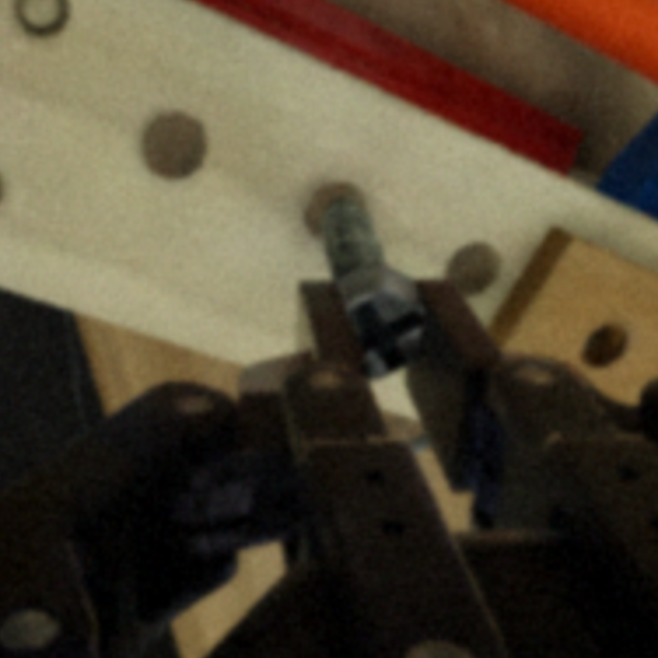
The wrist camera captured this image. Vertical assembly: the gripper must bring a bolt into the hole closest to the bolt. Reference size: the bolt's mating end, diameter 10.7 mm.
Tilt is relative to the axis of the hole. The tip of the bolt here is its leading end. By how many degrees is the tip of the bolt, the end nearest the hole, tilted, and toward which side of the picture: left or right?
12° to the right
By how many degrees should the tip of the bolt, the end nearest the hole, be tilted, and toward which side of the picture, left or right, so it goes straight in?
12° to the left
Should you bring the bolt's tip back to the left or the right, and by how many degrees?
The left, 12°
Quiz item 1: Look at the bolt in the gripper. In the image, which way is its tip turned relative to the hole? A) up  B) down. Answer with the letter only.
A
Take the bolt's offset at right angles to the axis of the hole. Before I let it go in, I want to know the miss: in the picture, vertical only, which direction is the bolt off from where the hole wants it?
Up
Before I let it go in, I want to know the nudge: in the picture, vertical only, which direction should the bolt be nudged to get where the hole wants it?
Down
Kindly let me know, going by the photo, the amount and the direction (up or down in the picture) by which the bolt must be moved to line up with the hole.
Down, 2.3 mm
